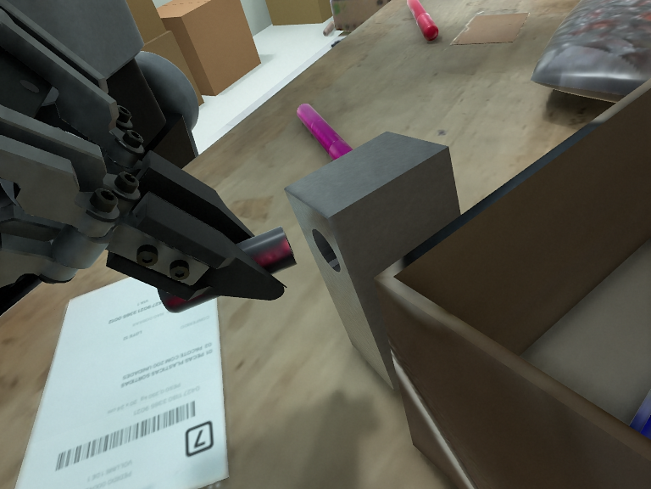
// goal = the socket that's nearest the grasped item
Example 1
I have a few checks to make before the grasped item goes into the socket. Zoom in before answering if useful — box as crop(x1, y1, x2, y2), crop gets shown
crop(240, 160, 360, 280)
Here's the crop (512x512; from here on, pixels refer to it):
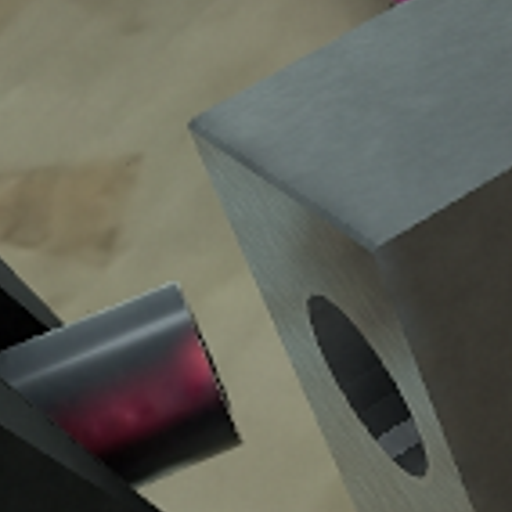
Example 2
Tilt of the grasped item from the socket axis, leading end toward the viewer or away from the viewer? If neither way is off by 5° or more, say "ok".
toward
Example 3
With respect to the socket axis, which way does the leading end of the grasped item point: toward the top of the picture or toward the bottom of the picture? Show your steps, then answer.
Leading end at (211, 362)
10 mm back along its center line: (103, 406)
If it were straight, that would be at (111, 422)
The difference has a component of 18.1 px toward the top of the picture
At about 11.7 px/mm, that's 18.1 / 11.7 = 1.5 mm
Its back end leans asin(1.5 / 10) = 9° that way, so its leading end points toward the bottom of the picture
=> down
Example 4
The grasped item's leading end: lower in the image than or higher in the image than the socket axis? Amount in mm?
higher, 8.6 mm
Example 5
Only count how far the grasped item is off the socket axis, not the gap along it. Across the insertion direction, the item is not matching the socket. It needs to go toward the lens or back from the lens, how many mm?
Toward the lens, 5.2 mm.
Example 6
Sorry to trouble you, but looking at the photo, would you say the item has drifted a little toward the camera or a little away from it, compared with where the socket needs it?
away
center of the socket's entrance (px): (366, 386)
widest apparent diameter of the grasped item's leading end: 176 px
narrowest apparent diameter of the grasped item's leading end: 6 px
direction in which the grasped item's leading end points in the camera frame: [0.92, -0.38, 0.04]
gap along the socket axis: 9.4 mm
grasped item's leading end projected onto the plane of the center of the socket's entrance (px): (302, 308)
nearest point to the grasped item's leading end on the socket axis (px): (273, 444)
